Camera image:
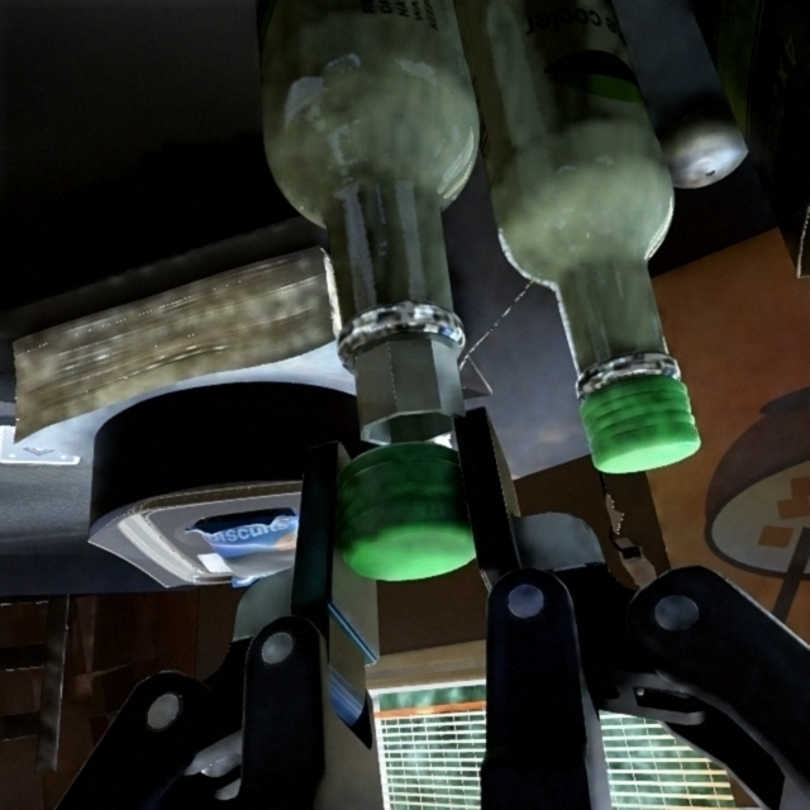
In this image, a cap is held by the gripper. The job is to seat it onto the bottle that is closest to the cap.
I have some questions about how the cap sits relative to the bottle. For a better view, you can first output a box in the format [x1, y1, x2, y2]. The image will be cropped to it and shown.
[290, 360, 550, 620]
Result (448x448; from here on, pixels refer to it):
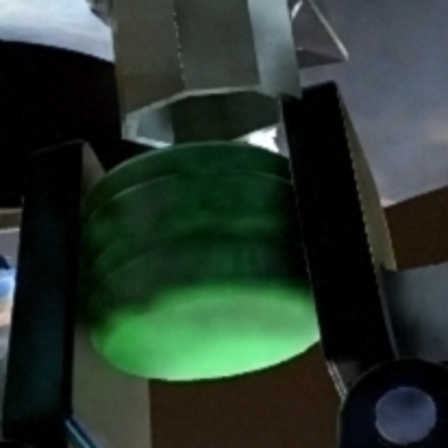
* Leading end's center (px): [194, 192]
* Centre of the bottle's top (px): [212, 119]
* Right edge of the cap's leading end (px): [309, 176]
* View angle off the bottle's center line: 71°
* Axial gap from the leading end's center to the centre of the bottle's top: 7.1 mm
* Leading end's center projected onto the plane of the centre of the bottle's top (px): [186, 131]
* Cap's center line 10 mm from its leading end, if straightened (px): [206, 282]

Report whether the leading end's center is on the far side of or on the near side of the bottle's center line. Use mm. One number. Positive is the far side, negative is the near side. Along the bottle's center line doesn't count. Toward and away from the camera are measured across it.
+3.2

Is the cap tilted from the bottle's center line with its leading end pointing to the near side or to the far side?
Far side
